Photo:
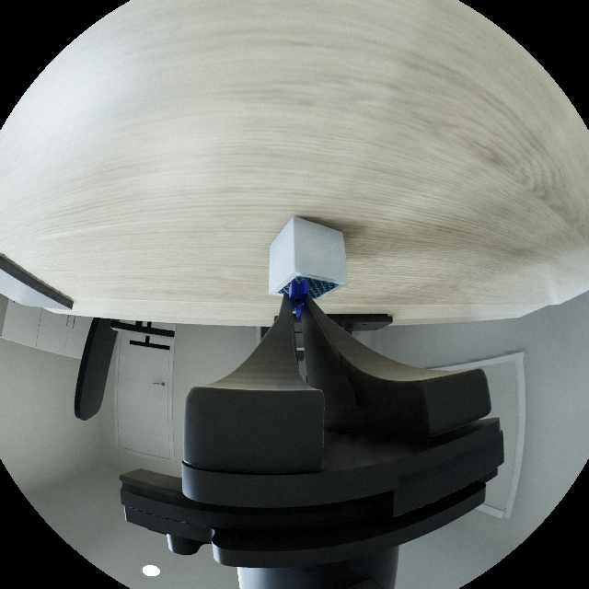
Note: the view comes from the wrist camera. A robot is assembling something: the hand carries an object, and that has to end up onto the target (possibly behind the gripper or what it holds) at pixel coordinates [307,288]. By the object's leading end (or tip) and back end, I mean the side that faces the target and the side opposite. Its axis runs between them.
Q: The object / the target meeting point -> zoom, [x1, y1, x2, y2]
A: [210, 180, 380, 350]
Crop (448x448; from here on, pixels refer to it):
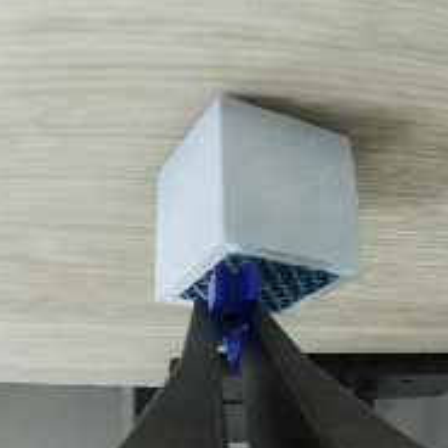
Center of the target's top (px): (257, 286)
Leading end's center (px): (223, 303)
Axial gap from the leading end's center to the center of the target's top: 4.3 mm
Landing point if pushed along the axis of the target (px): (223, 286)
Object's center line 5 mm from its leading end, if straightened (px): (224, 323)
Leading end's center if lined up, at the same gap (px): (257, 303)
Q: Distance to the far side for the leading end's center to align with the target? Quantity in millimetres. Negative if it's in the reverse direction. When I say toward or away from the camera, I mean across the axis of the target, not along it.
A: 0.8
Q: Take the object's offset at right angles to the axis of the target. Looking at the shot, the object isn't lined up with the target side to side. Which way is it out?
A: Left
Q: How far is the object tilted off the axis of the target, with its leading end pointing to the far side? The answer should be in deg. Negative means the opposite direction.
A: 2
